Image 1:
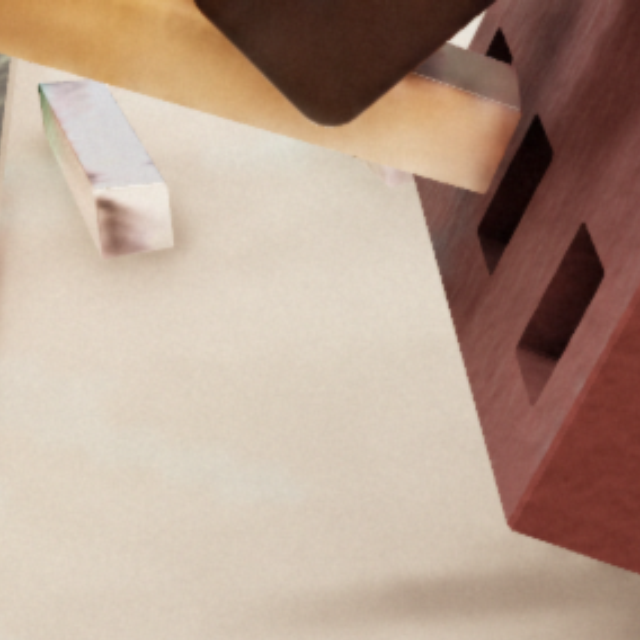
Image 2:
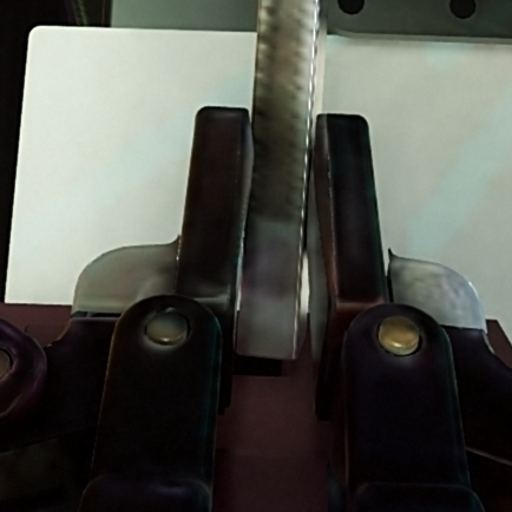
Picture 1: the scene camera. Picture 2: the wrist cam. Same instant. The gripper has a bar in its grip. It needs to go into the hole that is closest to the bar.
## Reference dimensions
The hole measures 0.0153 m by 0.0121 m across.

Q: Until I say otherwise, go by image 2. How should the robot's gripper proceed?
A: Swing the bar's back end 5° closer to the camera, pivoting on its leading end. Twist it 13° counterclockwise, as seen from its back end. Shift the bar 3.5 mm left and 4.7 mm farther from the camera. Then push it straight in.
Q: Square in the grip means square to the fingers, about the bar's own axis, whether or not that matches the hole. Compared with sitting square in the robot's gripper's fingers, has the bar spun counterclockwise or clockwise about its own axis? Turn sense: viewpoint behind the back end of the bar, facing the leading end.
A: Clockwise
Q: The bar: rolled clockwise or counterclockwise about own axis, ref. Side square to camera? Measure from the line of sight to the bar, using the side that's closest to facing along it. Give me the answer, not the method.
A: Clockwise
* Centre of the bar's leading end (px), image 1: (503, 131)
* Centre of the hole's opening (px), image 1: (513, 194)
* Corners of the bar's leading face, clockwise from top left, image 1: (520, 65), (526, 112), (485, 197), (481, 149)
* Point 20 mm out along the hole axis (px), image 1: (343, 125)
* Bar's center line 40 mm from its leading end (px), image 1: (139, 17)
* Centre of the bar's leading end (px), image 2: (271, 347)
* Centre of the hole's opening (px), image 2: (248, 352)
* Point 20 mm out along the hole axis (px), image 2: (257, 228)
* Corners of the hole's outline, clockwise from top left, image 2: (208, 330), (283, 332), (290, 376), (209, 374)
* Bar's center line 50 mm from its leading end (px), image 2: (293, 17)
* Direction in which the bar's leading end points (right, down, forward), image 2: [-0.07, 1.00, 0.02]
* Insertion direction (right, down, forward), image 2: [-0.08, 0.99, 0.11]
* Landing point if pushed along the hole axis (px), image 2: (269, 368)
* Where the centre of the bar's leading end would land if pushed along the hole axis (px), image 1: (530, 142)
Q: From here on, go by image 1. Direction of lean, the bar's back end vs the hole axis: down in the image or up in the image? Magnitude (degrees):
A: Down, 5°
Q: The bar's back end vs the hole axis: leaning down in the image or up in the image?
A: Down
